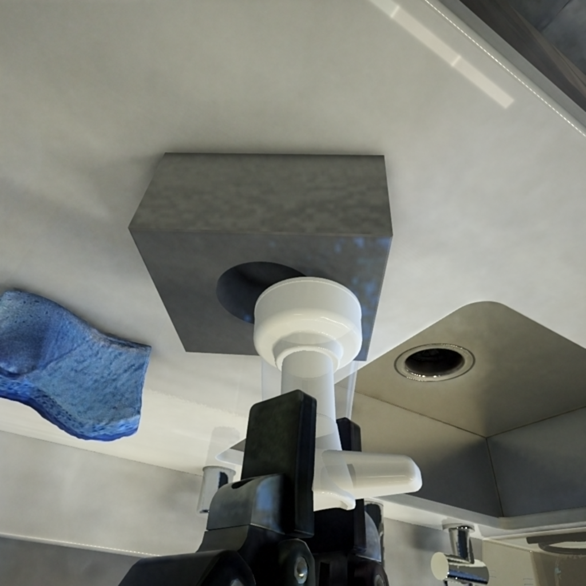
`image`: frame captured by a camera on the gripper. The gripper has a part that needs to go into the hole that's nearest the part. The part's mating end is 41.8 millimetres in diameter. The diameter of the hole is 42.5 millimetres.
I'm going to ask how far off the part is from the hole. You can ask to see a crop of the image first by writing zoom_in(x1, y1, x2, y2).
zoom_in(140, 170, 490, 520)
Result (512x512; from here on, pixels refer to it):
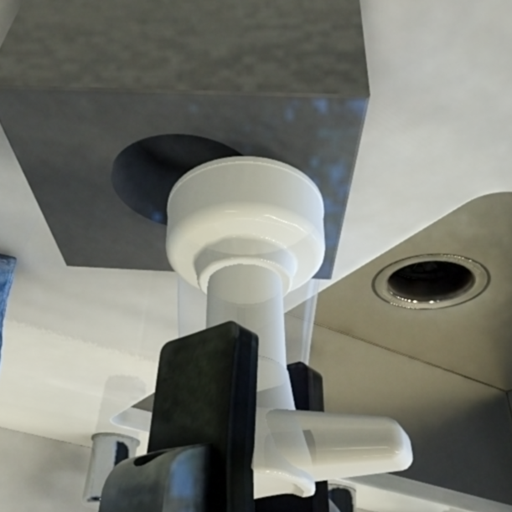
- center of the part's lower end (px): (245, 209)
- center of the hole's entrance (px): (186, 186)
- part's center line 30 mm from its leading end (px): (244, 307)
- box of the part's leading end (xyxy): [168, 155, 322, 254]
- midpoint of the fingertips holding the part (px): (241, 355)
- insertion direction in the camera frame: [0.08, -0.78, 0.63]
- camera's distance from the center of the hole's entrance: 16.6 cm
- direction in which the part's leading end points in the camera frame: [0.03, -0.74, 0.67]
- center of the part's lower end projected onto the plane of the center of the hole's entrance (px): (246, 189)
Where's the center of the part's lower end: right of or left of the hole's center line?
right
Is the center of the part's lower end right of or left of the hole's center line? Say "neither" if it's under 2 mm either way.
right
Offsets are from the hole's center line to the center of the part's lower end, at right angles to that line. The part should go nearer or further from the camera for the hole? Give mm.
Further, 1.4 mm.
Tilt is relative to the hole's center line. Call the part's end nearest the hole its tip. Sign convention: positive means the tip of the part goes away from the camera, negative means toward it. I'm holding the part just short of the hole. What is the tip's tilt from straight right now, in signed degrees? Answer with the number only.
3
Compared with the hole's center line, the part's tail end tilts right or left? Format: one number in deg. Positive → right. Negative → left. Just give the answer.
2
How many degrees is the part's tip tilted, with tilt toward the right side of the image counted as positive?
-2°
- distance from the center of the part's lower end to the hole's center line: 0.0168 m
